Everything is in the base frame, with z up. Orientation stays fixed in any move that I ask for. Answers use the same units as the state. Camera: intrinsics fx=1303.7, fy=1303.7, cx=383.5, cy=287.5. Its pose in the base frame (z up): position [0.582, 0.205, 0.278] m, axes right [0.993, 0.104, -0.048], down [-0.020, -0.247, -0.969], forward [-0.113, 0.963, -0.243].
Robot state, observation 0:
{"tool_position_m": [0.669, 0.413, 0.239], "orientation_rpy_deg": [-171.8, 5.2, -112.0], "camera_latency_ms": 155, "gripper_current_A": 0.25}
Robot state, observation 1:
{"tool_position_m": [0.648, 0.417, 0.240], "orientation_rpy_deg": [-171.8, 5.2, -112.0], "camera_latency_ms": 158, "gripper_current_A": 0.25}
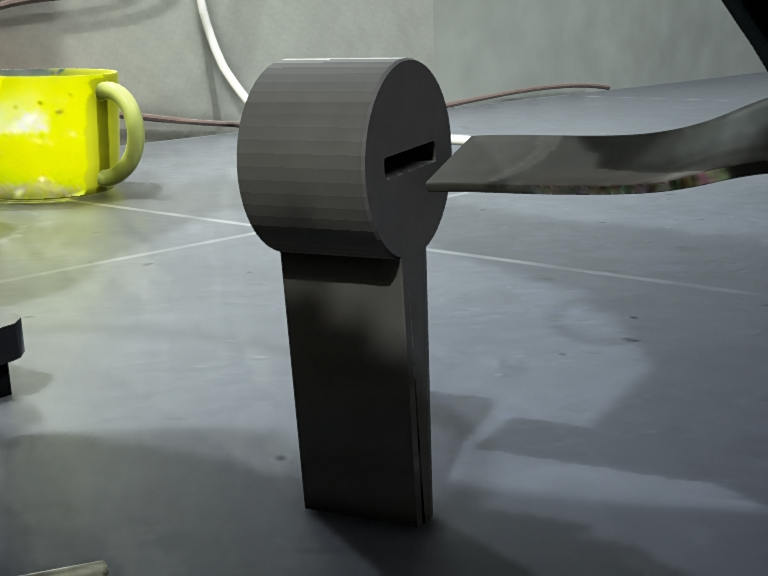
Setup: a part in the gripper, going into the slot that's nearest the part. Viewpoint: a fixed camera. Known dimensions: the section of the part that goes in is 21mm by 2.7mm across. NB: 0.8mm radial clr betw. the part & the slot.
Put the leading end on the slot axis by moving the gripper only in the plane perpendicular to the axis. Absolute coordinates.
[0.648, 0.417, 0.241]
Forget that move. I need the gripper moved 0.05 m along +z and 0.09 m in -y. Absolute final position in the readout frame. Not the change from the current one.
[0.648, 0.327, 0.290]
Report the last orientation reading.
[-171.8, 5.2, -112.0]
